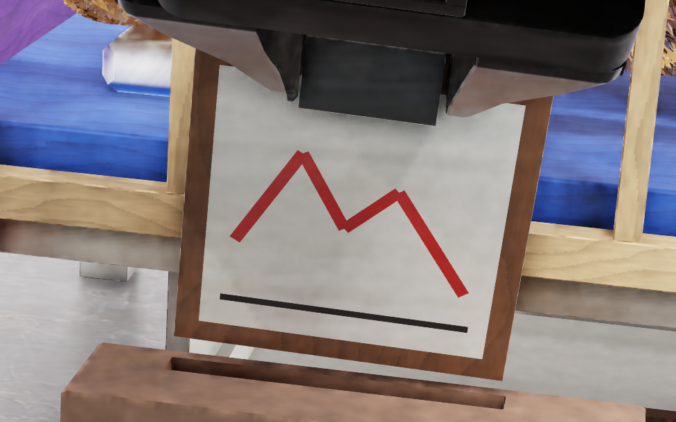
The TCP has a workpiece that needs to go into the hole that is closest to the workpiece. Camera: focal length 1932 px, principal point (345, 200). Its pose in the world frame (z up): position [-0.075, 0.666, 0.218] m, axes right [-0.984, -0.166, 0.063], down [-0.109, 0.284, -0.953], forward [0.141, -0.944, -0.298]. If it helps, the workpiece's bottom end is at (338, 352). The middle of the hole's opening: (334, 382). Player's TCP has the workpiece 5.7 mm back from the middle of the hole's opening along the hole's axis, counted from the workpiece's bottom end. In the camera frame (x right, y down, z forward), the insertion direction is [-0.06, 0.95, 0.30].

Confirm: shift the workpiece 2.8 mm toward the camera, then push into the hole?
Not yet. Tilt the workpiece's back end 3° left and 12° away from the camera, pivoting on its bottom. Turn it 5° clockwise, as seen from its back end. Then make that move, and push it straight in.
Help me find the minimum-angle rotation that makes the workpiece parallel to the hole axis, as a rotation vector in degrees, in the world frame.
[12, 5, 0]
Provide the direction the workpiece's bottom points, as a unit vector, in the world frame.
[0.08, -0.21, -0.98]
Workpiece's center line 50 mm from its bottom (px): (364, 146)
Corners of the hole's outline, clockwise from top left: (172, 356), (506, 396), (503, 409), (163, 369)
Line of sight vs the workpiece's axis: 56°
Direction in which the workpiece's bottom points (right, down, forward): [-0.11, 0.86, 0.50]
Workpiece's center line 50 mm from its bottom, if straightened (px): (353, 125)
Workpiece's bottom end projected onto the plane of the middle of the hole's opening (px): (337, 377)
